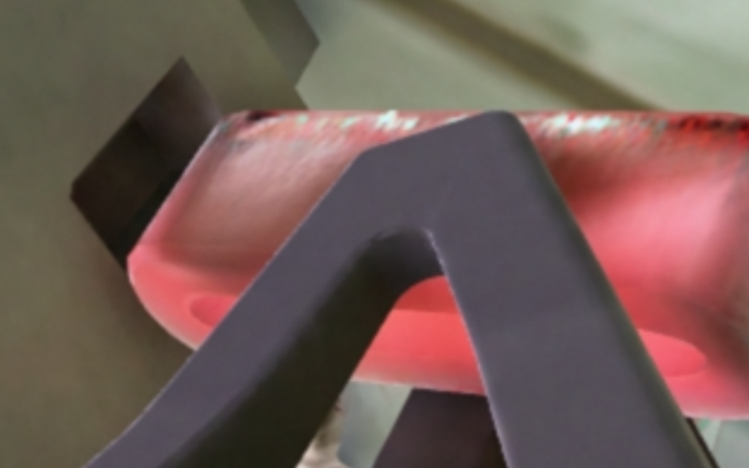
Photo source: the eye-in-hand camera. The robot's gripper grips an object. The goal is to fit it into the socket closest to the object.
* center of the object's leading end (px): [185, 239]
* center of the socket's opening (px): [172, 189]
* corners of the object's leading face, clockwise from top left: [203, 137], [254, 207], [166, 344], [110, 274]
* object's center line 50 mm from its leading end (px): [642, 264]
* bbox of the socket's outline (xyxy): [64, 54, 271, 323]
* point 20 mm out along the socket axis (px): [322, 217]
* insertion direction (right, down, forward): [-0.74, -0.05, 0.67]
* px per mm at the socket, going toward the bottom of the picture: 10.8
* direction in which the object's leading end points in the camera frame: [-0.79, 0.04, 0.61]
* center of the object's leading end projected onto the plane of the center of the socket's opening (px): [166, 235]
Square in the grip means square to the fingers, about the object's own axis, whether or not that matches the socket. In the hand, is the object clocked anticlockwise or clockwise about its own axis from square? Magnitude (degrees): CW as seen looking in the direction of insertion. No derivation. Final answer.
anticlockwise, 1°
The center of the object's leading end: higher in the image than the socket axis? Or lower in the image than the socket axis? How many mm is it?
lower, 4.3 mm
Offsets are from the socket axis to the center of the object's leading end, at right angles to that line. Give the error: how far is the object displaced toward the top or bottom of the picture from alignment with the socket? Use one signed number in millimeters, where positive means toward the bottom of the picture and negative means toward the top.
+4.3 mm
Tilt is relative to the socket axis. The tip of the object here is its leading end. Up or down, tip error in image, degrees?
Down 6°
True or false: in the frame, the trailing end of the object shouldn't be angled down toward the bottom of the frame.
False
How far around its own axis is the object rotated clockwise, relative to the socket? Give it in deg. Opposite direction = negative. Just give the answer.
-1
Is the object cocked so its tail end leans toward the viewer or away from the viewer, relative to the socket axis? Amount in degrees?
away, 3°
